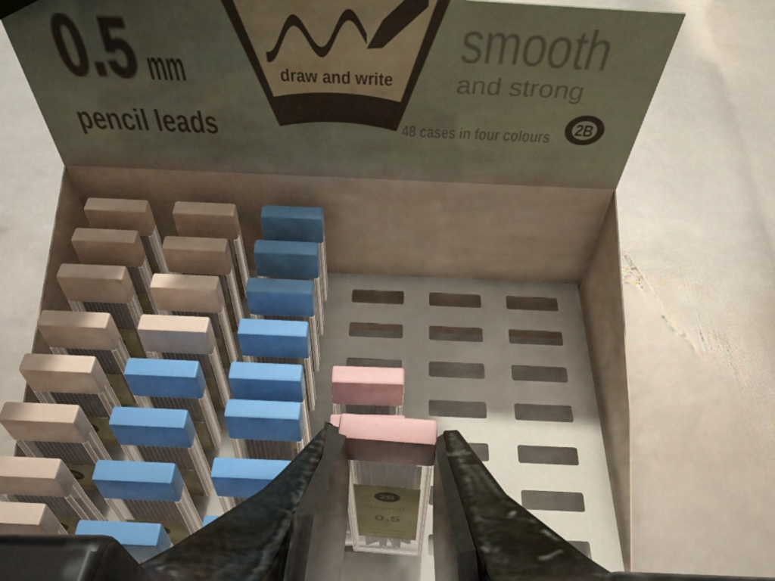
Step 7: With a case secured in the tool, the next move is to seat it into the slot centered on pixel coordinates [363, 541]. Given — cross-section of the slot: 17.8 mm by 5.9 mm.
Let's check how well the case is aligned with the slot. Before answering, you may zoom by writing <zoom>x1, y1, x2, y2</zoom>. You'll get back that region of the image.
<zoom>290, 391, 480, 581</zoom>
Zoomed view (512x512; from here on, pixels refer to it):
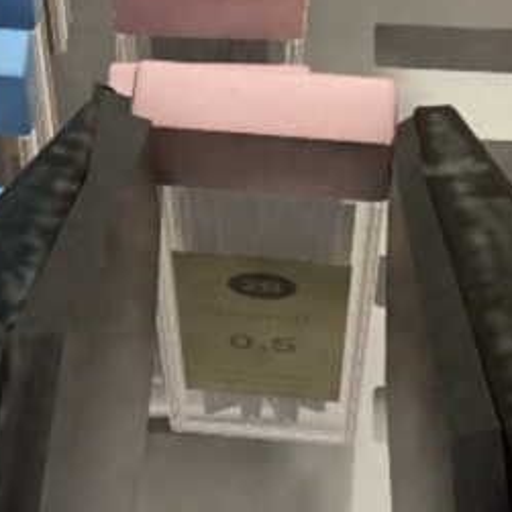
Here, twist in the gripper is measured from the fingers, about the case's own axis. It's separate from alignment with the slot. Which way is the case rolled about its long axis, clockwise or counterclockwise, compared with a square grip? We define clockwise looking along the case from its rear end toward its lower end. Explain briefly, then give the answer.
Across its lower end, its midline runs from [173, 405] to [356, 421]
Square in the fingers, that would run from [172, 409] to [356, 416]
So it's rolled about 3° clockwise
Answer: clockwise
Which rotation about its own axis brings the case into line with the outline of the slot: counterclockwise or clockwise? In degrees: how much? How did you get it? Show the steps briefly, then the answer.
Across its lower end, its midline runs from [173, 405] to [356, 421]
Matched to the slot, that would run from [172, 409] to [356, 416]
So it's rolled about 3° clockwise
Answer: counterclockwise, 3 deg
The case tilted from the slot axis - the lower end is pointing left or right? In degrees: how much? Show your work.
Lower end at [264, 413]
50 mm back along its center line: [264, 226]
If it were straight, that would be at [281, 180]
The difference has a component of 15.2 px left
At about 12.72 px/mm, that's 15.2 / 12.72 = 1.2 mm
Its rear end leans asin(1.2 / 50) = 1° that way, so its lower end points right
Answer: right, 1 deg
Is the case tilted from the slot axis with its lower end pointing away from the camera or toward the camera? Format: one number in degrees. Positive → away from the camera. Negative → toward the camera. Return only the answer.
4
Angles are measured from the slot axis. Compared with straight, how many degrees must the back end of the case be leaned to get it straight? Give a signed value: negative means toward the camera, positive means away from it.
+4°
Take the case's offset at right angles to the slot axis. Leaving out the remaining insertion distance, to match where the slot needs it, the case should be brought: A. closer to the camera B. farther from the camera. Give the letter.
B
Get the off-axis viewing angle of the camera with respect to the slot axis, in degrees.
21 deg
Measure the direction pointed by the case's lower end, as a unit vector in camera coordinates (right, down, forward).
[0.00, 0.57, 0.82]
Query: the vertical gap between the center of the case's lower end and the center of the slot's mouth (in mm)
3.0 mm
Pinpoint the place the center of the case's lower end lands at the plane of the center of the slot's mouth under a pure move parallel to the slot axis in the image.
[263, 423]
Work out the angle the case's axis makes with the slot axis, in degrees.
5 deg
